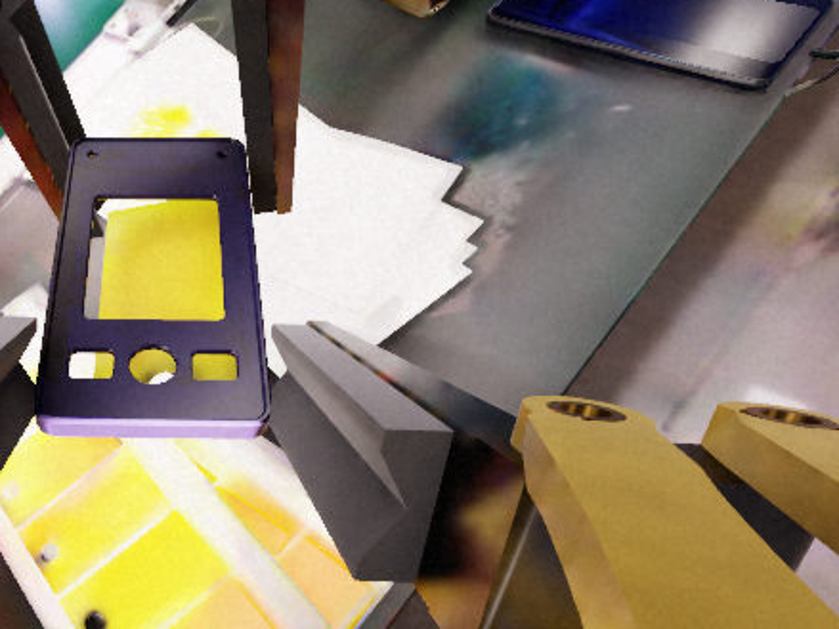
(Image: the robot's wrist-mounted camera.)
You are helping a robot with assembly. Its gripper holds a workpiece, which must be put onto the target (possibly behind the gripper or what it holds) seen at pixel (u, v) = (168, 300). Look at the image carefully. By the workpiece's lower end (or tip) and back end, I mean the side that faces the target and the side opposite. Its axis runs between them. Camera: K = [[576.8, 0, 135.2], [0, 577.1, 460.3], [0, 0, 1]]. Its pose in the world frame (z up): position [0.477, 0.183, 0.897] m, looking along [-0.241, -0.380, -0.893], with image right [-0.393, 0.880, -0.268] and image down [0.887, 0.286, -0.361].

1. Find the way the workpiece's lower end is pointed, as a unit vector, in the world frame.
[0.22, -0.18, -0.96]
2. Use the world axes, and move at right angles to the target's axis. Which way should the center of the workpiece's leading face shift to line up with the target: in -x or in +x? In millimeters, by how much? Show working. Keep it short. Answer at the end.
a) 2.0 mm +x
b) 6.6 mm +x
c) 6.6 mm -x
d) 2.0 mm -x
Move right ≈ 1.2 mm, along [-0.63, 0.78, 0.00]
Move away from the camera ≈ 7.5 mm, along [-0.78, -0.63, 0.00]
x: 1.2 × -0.63 + 7.5 × -0.78 = -6.6 mm
Final answer: c
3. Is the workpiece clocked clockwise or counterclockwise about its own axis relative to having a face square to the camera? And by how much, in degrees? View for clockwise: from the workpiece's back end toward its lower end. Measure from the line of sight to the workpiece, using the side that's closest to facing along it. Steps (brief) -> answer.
Across its lower end, its midline runs from (56, 273) to (253, 275)
Square to the camera, that would run from (56, 273) to (253, 275)
So it's rolled about 0°
Final answer: 0 deg
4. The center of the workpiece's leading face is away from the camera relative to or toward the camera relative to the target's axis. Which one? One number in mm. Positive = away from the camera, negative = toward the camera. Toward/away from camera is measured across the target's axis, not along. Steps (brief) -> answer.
Lower end at (154, 274), target at (168, 300)
Gap along the axis ≈ 21.5 mm
Pushed straight on, it lands at (171, 320)
Its miss has a component of 19.9 px toward the camera
Scale that way ≈ 2.66 px/mm
Offset = 19.9 / 2.66 = 7.5 mm
Final answer: -7.5
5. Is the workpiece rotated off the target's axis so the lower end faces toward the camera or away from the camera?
toward
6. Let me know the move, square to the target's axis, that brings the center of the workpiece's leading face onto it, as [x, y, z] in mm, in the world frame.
[-6.5, -3.8, 0.0]
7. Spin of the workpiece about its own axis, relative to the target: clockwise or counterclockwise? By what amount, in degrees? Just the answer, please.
3 deg counterclockwise
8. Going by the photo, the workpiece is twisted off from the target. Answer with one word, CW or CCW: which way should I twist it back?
CW
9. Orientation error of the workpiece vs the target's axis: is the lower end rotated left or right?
left
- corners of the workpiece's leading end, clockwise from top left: (73, 155), (241, 156), (269, 442), (34, 437)
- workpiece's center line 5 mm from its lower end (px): (154, 259)
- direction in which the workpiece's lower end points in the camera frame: [0.01, 0.49, 0.87]
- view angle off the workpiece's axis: 47 deg
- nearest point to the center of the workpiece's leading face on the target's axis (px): (151, 252)
